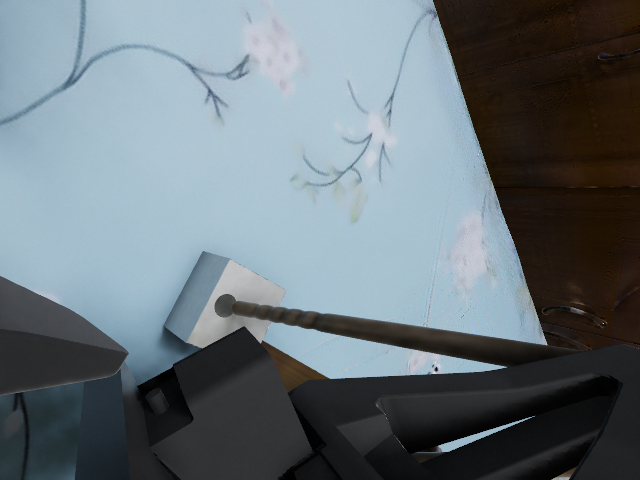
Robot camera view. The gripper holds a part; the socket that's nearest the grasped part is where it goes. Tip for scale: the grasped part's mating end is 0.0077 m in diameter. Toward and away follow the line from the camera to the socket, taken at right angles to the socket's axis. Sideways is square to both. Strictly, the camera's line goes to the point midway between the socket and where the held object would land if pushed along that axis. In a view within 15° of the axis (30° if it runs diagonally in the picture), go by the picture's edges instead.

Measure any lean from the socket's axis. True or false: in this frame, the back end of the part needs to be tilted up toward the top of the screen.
False

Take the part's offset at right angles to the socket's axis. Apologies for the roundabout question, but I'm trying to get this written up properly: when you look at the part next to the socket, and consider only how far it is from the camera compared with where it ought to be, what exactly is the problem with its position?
It's too far from the camera

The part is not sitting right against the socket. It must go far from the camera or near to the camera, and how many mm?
Near to the camera, by 5.9 mm.
